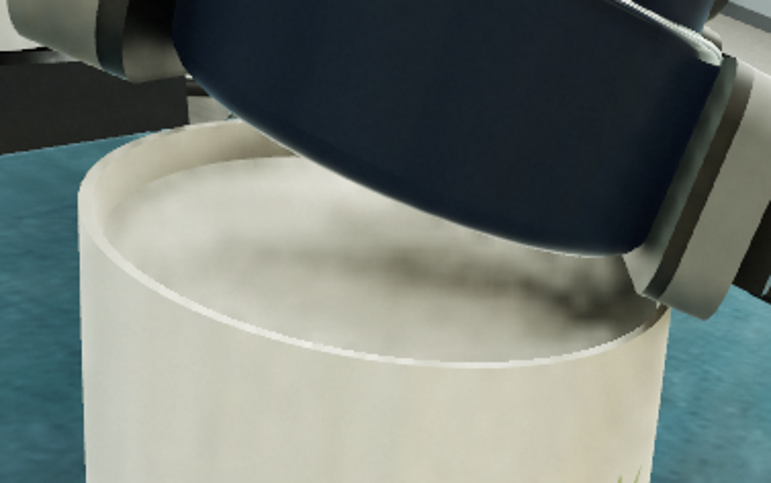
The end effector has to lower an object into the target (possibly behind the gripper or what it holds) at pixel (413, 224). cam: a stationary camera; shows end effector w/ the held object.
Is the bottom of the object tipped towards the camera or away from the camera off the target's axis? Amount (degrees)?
Towards, 6°
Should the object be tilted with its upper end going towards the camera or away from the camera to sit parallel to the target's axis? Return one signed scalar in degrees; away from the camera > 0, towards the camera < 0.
-6
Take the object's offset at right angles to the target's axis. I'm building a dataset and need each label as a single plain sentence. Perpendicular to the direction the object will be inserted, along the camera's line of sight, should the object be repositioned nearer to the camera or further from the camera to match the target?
It should be repositioned further from the camera.
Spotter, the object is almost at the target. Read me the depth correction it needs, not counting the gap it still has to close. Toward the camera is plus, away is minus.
-2.8 mm
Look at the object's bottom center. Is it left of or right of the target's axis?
Right
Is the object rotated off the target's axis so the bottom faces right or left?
Left
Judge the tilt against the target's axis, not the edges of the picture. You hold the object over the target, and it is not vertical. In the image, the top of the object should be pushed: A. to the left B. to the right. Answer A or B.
A
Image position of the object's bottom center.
(433, 156)
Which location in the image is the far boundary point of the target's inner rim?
(420, 135)
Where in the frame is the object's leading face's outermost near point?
(437, 226)
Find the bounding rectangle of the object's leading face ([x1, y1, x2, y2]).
[171, 44, 638, 266]
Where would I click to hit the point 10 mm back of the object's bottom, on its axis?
(467, 50)
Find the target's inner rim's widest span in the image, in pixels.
578 px
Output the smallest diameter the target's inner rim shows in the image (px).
222 px
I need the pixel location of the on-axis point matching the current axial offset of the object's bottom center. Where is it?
(418, 142)
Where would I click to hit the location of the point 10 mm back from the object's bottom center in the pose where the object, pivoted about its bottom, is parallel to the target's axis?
(441, 43)
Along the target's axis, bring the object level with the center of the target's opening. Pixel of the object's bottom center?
(427, 238)
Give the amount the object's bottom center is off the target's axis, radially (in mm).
3.1 mm
